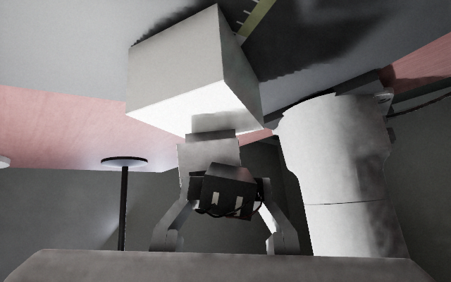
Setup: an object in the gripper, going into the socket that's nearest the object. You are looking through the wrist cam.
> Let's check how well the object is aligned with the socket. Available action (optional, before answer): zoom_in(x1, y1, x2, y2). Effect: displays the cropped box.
zoom_in(170, 120, 290, 240)
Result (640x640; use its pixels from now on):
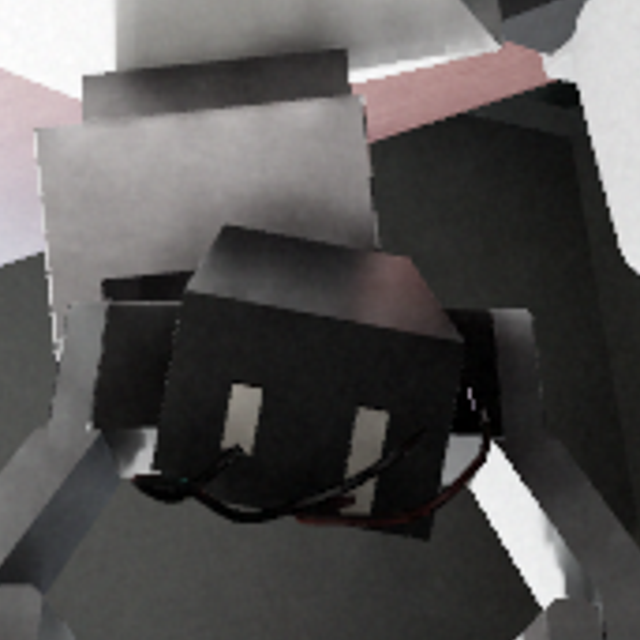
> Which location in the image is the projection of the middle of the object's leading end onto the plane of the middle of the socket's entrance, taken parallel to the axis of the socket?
[305, 296]
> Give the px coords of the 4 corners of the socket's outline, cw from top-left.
[100, 279], [312, 257], [328, 412], [116, 434]
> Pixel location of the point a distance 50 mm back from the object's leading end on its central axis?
[307, 396]
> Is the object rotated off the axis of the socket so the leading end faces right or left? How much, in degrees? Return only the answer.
0°
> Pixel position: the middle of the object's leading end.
[305, 302]
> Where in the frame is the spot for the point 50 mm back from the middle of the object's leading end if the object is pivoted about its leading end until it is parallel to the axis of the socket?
[306, 387]
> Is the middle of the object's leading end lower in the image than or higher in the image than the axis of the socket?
Higher
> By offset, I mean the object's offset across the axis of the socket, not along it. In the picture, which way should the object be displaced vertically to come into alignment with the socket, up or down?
Down
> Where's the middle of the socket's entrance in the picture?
[214, 346]
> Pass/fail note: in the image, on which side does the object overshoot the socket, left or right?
Right
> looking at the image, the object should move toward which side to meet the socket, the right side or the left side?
the left side
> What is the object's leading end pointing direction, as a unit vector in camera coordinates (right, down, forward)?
[0.01, -0.02, 1.00]
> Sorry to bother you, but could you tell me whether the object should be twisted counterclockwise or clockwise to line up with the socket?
Counterclockwise
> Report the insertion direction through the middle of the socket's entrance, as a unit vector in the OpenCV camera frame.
[0.01, 0.00, 1.00]
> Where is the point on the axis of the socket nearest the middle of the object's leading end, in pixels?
[211, 353]
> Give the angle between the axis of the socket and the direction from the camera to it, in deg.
13°
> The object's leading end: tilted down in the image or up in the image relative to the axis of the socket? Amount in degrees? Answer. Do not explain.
Up, 1°
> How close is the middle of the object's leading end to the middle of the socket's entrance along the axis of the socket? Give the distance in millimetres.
Can't tell exactly when looking along the axis: roughly 0 to 17 mm. A side view would settle it.
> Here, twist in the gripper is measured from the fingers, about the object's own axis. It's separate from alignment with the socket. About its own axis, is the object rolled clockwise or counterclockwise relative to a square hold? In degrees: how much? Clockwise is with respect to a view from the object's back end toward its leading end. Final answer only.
Clockwise, 9°
